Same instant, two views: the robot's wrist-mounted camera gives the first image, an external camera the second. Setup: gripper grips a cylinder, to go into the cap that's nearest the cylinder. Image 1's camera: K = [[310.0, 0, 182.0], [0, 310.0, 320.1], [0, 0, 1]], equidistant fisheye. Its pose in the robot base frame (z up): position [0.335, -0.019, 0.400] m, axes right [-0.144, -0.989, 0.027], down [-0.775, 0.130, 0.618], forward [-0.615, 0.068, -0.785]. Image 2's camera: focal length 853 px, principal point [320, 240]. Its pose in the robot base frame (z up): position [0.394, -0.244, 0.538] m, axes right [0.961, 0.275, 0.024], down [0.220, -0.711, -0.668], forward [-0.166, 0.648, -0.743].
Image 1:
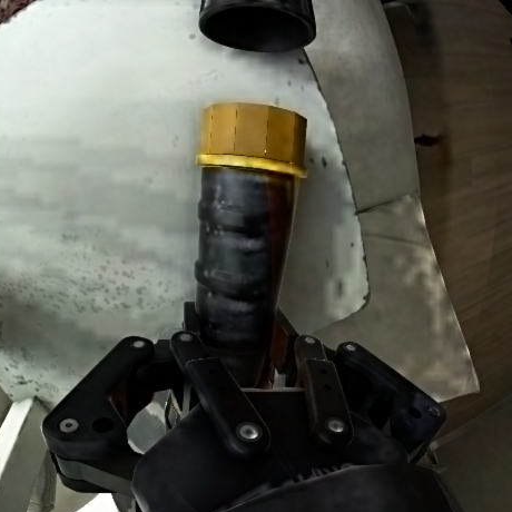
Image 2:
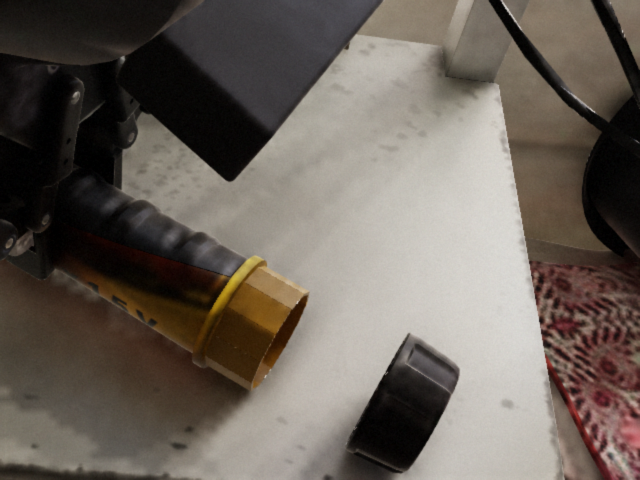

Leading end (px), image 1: [255, 115]
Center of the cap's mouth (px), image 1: [257, 31]
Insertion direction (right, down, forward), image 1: [0.04, -0.90, -0.44]
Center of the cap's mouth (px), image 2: [376, 389]
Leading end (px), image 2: [280, 341]
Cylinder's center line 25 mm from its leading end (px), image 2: [228, 310]
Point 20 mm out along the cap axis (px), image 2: [332, 363]
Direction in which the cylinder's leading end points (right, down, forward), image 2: [0.86, 0.48, -0.15]
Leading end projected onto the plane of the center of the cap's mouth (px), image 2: [373, 394]
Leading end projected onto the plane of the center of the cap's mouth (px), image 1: [258, 34]
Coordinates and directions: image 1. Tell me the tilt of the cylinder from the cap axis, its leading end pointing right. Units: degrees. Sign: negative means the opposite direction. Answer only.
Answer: 1
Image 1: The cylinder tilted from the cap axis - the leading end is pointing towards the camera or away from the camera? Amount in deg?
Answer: 1° towards
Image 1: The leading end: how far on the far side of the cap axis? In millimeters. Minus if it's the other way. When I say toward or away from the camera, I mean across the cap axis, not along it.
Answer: 3.2
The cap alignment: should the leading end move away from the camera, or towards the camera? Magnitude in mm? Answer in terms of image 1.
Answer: 3.2 mm towards
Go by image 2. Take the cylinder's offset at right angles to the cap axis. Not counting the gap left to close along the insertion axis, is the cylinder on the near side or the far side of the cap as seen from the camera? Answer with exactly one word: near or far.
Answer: far
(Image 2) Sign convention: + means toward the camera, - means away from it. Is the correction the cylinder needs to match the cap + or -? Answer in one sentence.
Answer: The correction is +.
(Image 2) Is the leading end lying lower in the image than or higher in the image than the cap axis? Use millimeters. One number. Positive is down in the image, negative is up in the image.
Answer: 2.5
